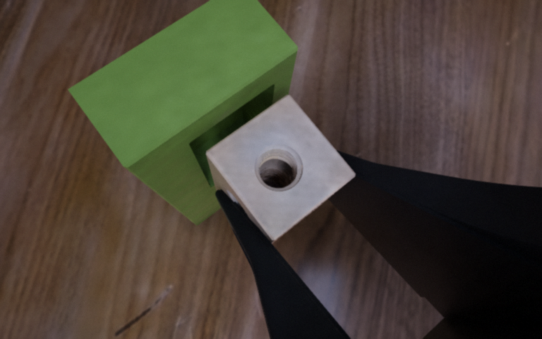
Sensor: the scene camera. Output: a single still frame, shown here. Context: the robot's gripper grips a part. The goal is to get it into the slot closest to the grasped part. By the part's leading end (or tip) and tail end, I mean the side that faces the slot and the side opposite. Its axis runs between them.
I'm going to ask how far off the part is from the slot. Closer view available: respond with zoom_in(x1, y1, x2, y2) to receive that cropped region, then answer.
zoom_in(70, 20, 370, 320)
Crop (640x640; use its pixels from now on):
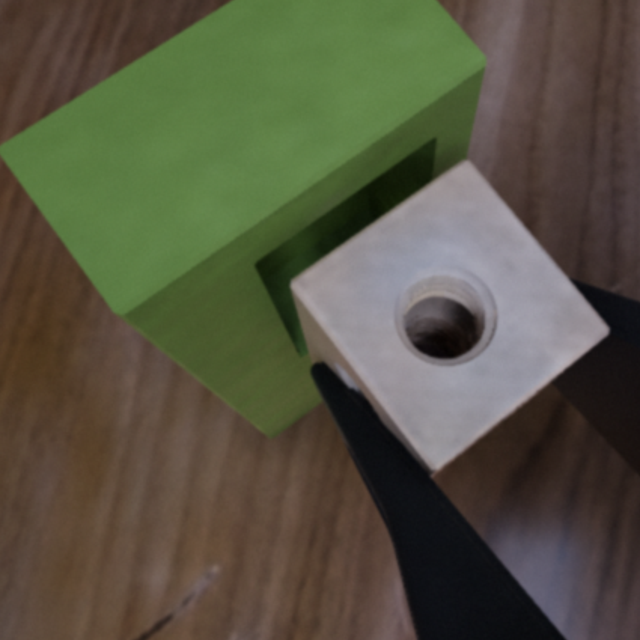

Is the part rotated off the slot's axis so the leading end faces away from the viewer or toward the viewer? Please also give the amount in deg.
Toward, 1°

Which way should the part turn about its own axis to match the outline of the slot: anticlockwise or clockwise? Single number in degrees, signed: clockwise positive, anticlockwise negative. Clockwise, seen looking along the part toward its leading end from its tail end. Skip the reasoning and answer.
-2

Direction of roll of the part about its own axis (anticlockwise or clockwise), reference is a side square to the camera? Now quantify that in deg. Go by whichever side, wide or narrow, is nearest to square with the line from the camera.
Clockwise, 11°

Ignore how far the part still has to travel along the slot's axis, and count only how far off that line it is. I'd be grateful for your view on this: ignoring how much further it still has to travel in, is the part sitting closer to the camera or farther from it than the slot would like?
closer

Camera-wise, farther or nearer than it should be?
Nearer
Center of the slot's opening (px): (356, 267)
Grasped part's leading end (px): (375, 284)
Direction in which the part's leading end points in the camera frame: [-0.62, -0.77, 0.15]
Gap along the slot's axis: 5.7 mm
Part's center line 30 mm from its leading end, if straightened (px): (490, 428)
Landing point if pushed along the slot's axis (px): (354, 257)
